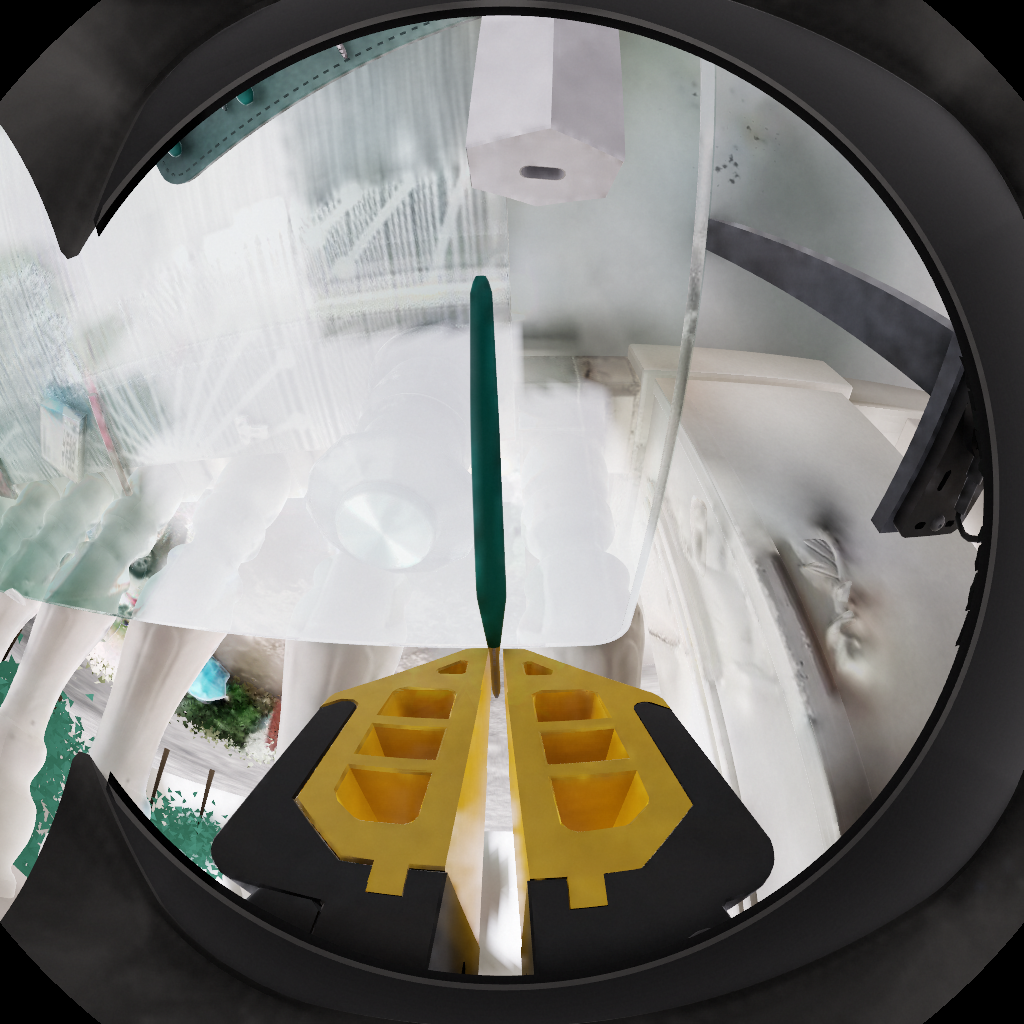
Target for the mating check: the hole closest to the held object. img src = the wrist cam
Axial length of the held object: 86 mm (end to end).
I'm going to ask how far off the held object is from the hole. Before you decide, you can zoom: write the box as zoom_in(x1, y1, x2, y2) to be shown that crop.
zoom_in(310, 100, 680, 470)
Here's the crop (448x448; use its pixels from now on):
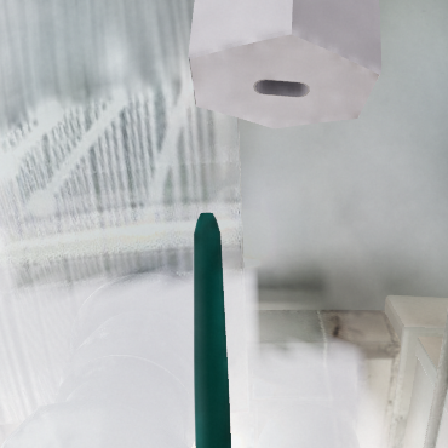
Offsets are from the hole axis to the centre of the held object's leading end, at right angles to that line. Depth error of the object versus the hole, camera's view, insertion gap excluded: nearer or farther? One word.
farther
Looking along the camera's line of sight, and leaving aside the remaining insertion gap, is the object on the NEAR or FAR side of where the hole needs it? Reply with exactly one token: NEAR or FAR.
FAR
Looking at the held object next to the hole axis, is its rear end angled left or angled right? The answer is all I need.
Right
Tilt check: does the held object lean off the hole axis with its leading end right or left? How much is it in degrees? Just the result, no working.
4° left
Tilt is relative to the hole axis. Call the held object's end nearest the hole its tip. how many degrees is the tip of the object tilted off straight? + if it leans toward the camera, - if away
+6°
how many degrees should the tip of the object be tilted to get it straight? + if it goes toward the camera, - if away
-6°
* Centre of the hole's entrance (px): (281, 88)
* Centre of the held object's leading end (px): (206, 213)
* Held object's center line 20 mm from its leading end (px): (210, 353)
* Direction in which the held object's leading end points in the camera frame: [-0.03, -0.94, -0.33]
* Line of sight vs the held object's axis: 79°
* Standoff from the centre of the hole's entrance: 18.5 mm
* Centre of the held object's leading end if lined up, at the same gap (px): (276, 206)
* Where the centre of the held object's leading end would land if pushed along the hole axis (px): (214, 100)
